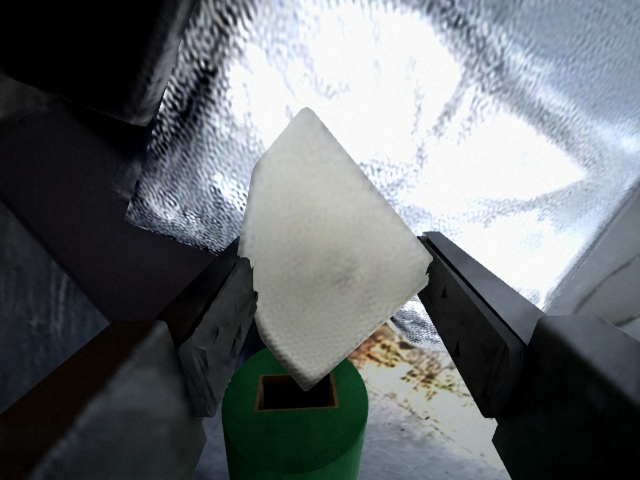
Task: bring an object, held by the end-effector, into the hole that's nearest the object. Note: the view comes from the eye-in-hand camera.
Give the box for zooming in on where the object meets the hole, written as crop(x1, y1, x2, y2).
crop(40, 100, 420, 480)
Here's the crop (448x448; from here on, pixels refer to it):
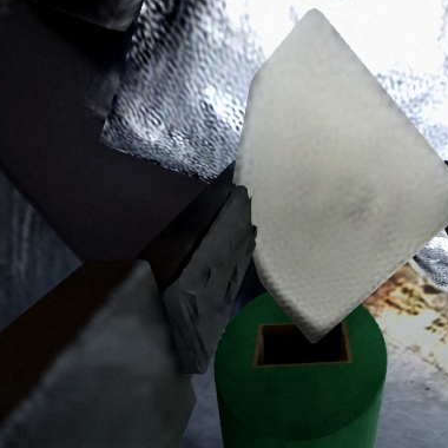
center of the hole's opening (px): (303, 342)
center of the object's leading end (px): (315, 324)
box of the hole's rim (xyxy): [256, 322, 348, 365]
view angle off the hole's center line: 39.1°
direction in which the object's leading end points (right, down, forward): [-0.05, 0.91, 0.40]
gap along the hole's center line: 0.0073 m
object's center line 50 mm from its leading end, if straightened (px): (320, 152)
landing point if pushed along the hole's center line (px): (314, 343)
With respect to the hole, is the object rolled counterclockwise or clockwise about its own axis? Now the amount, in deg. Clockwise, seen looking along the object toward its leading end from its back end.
clockwise, 6.8°
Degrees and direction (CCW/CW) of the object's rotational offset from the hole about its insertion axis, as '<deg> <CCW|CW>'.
6.8 CW
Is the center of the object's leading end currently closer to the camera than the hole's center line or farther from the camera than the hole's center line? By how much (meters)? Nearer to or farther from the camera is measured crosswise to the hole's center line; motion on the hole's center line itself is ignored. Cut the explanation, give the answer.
closer, 0.0004 m
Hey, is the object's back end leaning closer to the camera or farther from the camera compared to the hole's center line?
closer
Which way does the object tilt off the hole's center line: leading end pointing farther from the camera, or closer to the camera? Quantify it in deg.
farther, 3.3°
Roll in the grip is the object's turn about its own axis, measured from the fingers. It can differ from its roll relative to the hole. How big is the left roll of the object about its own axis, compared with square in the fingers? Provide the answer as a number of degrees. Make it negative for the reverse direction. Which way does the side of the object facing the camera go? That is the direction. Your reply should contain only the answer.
0.5
